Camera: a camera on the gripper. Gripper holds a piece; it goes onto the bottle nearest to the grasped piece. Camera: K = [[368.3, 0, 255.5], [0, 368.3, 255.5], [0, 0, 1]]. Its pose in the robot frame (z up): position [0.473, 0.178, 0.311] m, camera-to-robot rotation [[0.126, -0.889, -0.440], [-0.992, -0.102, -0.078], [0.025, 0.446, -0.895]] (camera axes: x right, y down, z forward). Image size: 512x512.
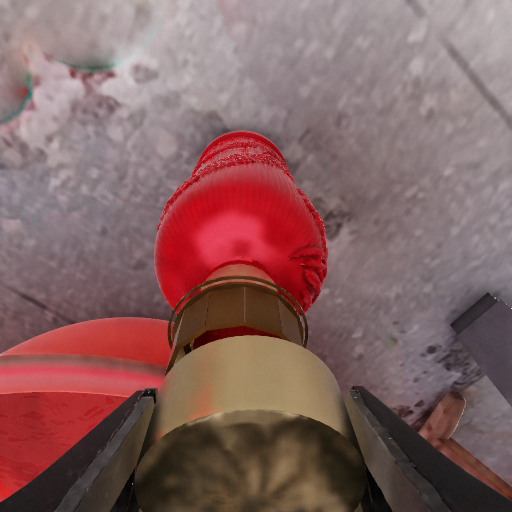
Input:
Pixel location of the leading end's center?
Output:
(249, 407)
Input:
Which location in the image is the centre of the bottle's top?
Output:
(237, 379)
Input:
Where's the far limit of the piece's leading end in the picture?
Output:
(248, 466)
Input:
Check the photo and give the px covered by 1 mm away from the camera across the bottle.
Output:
2.5
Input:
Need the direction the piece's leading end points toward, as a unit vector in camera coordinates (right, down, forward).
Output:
[-0.03, -0.44, 0.90]
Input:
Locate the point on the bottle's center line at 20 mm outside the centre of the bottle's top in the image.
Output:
(236, 440)
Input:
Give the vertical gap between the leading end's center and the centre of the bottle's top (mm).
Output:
12.2
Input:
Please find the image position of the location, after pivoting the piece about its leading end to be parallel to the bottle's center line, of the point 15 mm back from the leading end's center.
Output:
(250, 461)
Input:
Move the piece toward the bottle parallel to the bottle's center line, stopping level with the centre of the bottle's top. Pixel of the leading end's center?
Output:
(249, 373)
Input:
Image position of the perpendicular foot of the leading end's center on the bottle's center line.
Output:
(236, 414)
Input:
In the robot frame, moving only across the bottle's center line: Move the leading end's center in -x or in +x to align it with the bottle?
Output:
-x
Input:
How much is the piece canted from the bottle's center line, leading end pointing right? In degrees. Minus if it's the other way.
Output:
0
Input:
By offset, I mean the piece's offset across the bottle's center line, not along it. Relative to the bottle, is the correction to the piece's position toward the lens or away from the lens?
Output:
Away from the lens
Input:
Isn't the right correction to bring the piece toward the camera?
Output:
No
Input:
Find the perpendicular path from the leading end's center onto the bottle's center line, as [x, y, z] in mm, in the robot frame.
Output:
[-2.9, 3.1, 0.0]
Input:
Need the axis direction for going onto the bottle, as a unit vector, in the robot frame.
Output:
[0.00, 0.00, -1.00]
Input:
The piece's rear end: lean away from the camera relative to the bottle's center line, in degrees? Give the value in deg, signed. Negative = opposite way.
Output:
-1
